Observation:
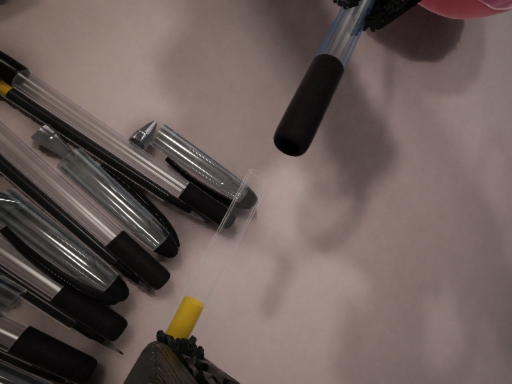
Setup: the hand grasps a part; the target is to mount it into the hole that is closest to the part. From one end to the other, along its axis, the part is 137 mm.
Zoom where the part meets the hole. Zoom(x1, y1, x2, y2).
zoom(150, 100, 380, 330)
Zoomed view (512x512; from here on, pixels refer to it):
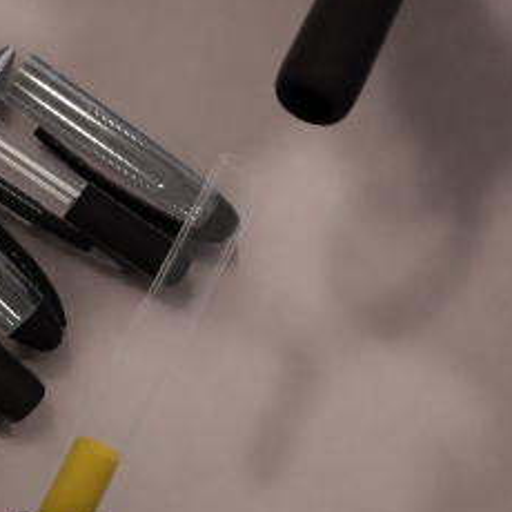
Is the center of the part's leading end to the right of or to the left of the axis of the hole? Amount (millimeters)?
left, 3.0 mm
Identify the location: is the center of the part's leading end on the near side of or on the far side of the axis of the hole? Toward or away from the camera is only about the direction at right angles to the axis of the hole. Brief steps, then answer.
Leading end at (244, 167), hole at (308, 103)
Gap along the axis ≈ 10.9 mm
Pushed straight in, it lands at (287, 84)
Its miss has a component of 7.4 px to the near side
Scale that way ≈ 4.46 px/mm
Offset = 7.4 / 4.46 = 1.7 mm
So: near side
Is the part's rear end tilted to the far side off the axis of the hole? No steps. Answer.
yes
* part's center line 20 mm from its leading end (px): (153, 343)
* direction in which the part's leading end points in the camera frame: [0.45, -0.88, 0.18]
